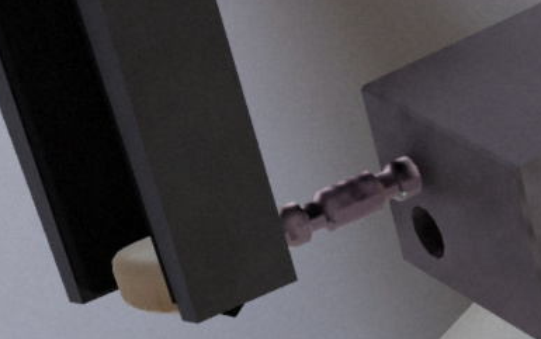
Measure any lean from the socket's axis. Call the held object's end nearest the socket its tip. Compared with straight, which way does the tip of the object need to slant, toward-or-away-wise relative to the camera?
Toward the camera

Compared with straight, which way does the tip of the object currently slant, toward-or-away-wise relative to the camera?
Away from the camera

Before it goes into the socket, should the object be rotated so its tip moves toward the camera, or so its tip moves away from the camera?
It should be rotated so its tip moves toward the camera.

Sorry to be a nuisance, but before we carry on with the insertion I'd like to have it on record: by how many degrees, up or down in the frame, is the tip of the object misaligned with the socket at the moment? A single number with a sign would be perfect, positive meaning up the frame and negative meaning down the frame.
-2°

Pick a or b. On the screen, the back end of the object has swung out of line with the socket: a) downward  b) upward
b

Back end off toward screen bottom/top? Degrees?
Toward screen top, 2°

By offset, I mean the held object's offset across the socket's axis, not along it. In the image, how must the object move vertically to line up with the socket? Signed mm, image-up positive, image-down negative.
-7.4 mm

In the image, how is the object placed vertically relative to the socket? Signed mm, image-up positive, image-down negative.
+7.4 mm

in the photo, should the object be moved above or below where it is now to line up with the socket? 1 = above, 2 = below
2

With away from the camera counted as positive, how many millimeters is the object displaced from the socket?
-4.5 mm
